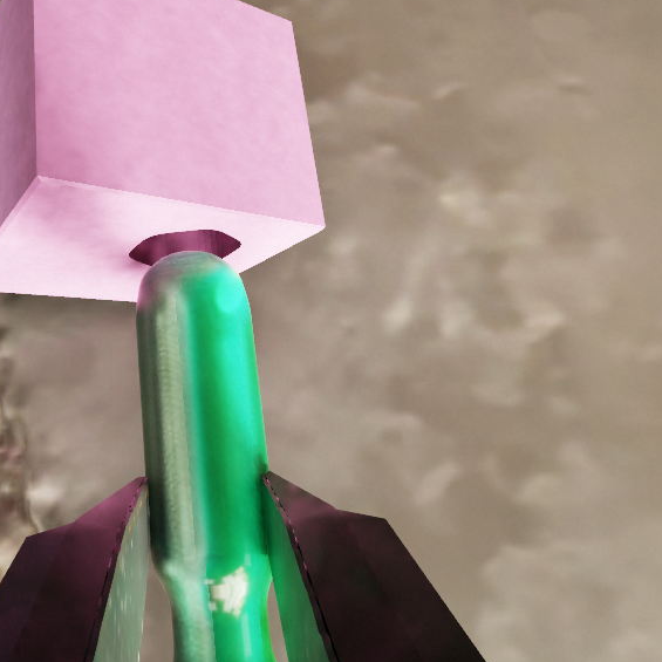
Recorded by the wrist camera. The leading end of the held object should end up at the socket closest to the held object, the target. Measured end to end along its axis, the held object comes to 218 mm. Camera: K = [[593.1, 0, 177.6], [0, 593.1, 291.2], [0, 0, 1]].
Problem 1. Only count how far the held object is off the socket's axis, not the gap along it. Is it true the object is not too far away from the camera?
Yes

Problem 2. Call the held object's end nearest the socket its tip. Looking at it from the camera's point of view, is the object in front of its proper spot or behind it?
front

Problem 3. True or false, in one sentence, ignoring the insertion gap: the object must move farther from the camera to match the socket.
True, it must move farther from the camera.
